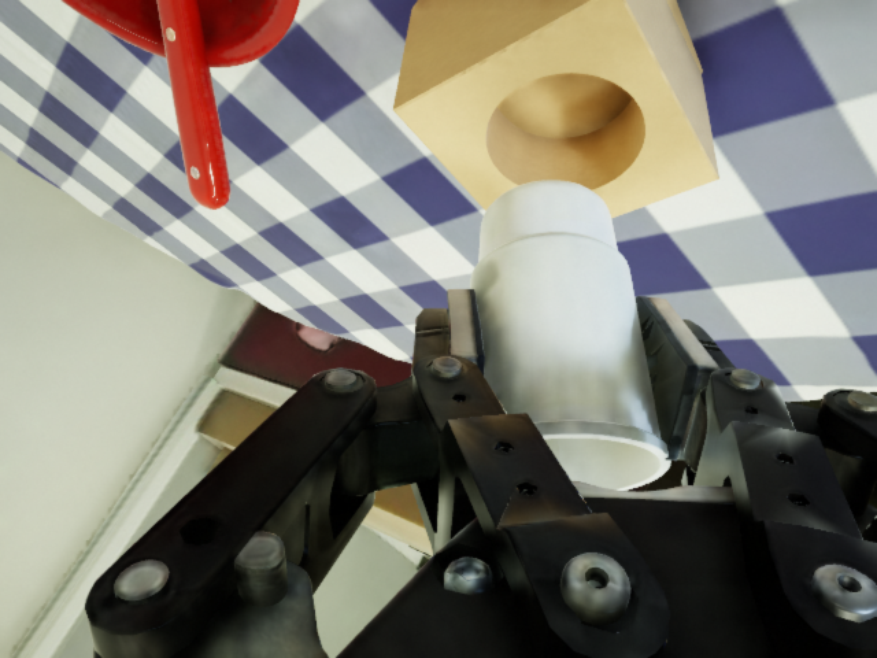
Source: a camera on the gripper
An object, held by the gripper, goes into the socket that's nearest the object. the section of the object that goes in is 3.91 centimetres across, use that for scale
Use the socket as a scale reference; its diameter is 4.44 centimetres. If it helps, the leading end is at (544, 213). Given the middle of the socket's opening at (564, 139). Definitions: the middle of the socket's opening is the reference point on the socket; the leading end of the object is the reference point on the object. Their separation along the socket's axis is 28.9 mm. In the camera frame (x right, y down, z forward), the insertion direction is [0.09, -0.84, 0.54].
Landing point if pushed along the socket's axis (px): (545, 136)
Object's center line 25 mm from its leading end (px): (549, 295)
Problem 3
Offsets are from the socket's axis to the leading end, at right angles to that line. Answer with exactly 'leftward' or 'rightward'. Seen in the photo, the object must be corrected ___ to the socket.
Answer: rightward
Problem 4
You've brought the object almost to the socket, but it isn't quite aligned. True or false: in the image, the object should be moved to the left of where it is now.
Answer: False
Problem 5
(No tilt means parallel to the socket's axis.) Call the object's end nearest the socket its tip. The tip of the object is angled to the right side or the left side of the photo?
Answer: It is angled to the left side.
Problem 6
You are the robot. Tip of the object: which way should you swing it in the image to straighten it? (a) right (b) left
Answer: a
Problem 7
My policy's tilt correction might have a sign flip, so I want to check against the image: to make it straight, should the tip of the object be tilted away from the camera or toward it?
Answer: The tip should be tilted away from the camera.
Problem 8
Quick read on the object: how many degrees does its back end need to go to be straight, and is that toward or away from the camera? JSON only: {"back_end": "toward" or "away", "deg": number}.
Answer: {"back_end": "toward", "deg": 4.6}
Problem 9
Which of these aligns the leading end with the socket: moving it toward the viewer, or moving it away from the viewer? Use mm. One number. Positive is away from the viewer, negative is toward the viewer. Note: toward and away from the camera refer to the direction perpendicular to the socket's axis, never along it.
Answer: 1.3
